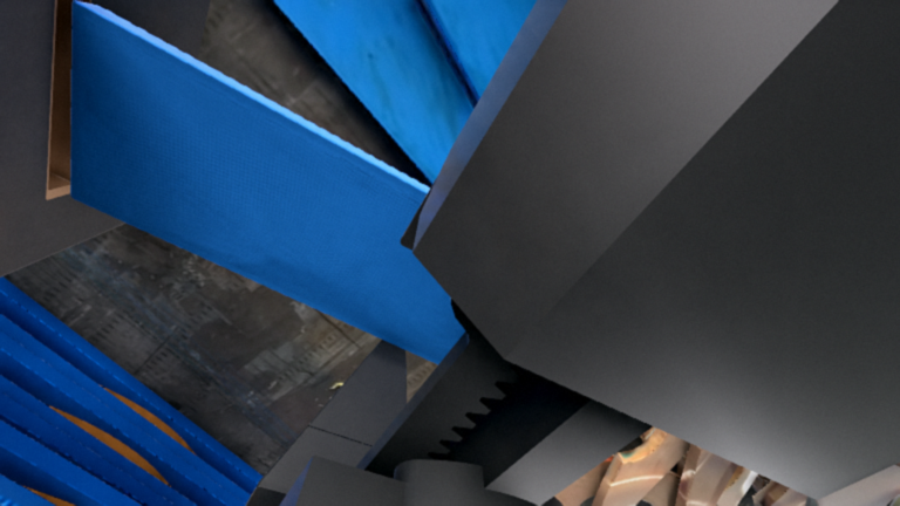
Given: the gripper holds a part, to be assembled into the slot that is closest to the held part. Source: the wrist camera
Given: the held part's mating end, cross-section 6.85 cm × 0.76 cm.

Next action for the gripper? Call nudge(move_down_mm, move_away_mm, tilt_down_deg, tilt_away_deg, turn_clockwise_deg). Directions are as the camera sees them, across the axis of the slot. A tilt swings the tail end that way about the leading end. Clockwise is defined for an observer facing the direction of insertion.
nudge(0.1, 3.6, 1, 1, 1)

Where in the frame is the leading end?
(79, 108)

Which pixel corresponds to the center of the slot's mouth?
(67, 102)

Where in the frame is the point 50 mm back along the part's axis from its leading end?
(233, 185)

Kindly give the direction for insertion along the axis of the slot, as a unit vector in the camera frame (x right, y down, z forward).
[-0.84, -0.48, -0.26]

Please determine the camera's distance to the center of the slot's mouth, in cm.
17.6 cm

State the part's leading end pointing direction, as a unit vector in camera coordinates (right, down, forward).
[-0.85, -0.46, -0.26]

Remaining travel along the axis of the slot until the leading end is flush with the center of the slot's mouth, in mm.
6.2 mm

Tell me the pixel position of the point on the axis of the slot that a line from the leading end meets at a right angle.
(88, 113)

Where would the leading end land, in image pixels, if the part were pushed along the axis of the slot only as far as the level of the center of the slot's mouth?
(57, 97)

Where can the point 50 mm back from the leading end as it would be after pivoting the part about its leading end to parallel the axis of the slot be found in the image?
(232, 188)
